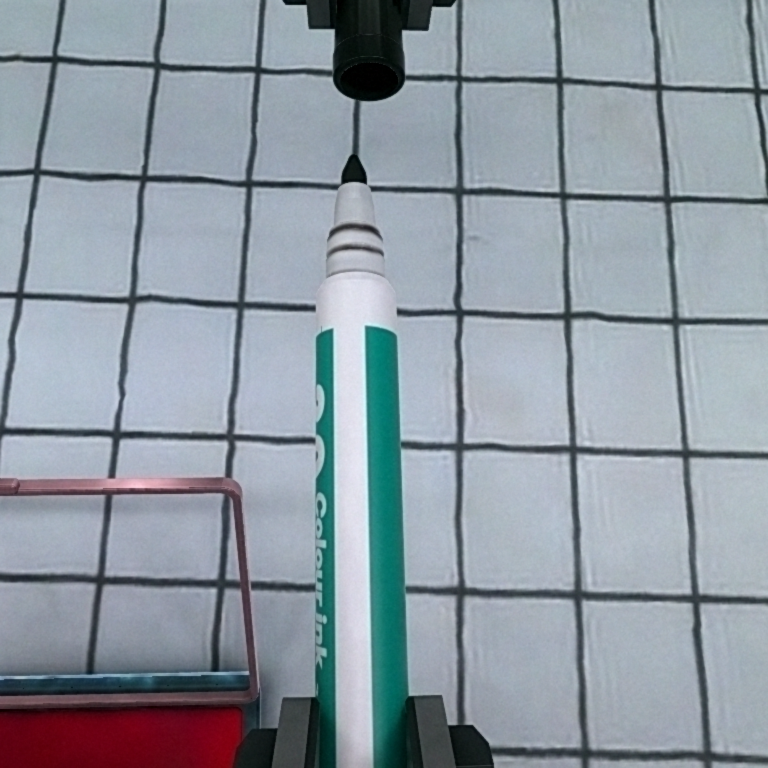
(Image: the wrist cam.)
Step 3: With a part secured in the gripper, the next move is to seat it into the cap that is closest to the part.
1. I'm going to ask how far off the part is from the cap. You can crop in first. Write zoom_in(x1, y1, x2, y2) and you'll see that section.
zoom_in(140, 0, 500, 360)
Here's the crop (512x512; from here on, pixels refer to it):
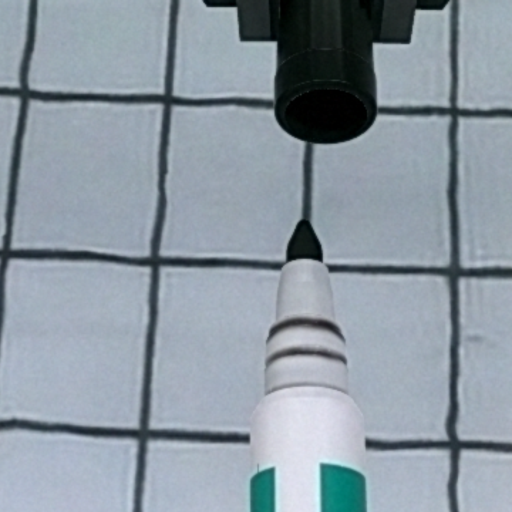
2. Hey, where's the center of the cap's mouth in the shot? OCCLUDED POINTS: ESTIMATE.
(325, 115)
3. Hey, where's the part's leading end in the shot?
(303, 221)
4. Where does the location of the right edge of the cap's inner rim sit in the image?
(367, 115)
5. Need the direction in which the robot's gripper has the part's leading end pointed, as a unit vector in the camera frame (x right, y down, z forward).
[-0.02, -0.96, 0.28]
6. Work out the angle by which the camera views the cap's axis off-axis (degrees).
54.1 degrees
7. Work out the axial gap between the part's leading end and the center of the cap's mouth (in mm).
20.9 mm
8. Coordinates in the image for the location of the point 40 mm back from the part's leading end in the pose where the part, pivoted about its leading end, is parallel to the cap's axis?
(306, 475)
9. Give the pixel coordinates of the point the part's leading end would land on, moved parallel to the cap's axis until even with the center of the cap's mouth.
(302, 100)
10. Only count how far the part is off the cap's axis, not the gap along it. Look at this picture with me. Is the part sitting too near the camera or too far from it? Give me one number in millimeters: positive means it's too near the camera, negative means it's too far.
+3.7 mm
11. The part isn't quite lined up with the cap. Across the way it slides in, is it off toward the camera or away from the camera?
toward
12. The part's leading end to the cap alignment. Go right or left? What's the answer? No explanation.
right
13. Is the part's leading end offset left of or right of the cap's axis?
left
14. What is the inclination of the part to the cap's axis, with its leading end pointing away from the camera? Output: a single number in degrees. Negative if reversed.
-1.0
